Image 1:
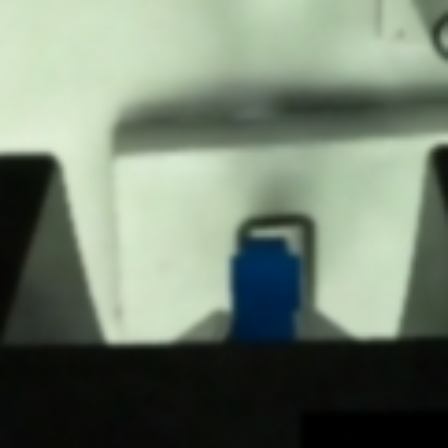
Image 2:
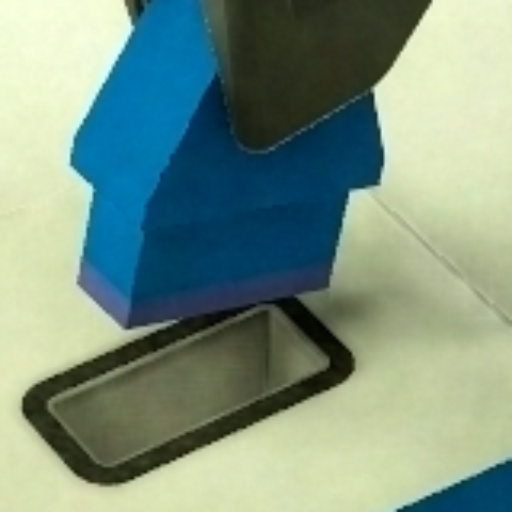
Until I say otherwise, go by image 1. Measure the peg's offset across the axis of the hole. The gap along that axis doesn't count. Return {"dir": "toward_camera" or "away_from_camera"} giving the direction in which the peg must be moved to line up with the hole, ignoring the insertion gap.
{"dir": "away_from_camera"}

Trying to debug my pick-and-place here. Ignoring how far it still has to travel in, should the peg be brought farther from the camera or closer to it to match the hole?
Farther

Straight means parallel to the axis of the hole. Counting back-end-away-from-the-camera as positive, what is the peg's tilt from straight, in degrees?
-14 degrees

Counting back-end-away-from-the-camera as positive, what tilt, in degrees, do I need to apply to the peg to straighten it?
14 degrees

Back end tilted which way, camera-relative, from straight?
Toward the camera.

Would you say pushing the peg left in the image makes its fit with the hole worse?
Yes

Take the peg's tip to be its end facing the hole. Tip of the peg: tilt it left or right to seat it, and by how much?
Left by 3°

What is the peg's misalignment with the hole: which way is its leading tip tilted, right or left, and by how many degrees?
Right, 3 degrees

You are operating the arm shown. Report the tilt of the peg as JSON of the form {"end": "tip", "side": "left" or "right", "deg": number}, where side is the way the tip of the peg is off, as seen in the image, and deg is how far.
{"end": "tip", "side": "right", "deg": 3}
